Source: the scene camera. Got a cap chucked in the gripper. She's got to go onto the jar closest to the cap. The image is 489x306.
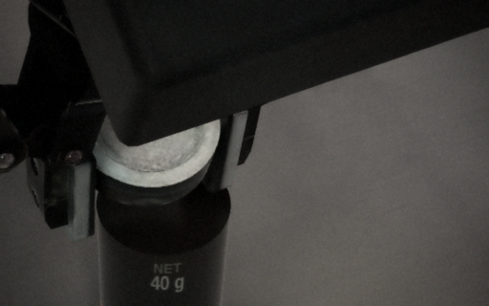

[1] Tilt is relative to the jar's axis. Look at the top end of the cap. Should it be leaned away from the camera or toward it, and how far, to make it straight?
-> Away from the camera, 15 degrees
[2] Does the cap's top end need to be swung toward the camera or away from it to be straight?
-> The top end needs to be swung away from the camera.
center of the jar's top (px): (163, 202)
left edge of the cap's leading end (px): (69, 135)
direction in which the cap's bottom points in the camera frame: [-0.21, 0.46, 0.86]
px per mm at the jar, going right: 3.3
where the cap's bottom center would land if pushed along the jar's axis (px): (141, 201)
